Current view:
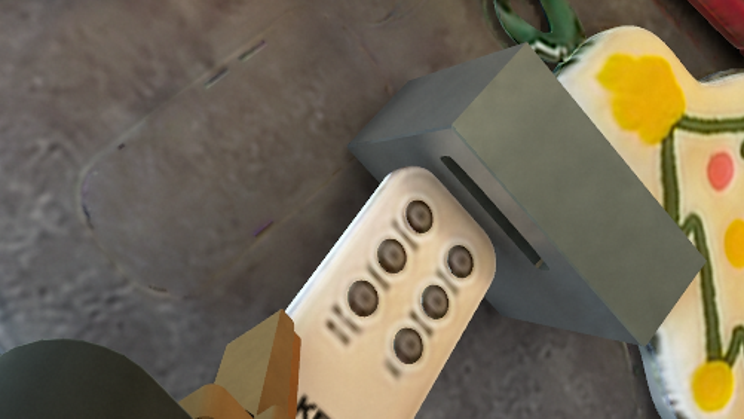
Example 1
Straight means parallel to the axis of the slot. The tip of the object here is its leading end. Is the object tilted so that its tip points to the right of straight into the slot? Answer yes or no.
no

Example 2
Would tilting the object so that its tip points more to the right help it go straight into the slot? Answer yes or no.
yes

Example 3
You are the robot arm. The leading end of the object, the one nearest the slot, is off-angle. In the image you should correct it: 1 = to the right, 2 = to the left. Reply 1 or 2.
1

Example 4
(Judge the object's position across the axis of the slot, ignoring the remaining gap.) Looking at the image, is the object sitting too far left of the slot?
Yes

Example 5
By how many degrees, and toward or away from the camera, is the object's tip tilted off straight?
16 degrees, away from the camera.

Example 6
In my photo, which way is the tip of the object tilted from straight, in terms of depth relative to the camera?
Away from the camera

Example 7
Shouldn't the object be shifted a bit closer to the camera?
Yes
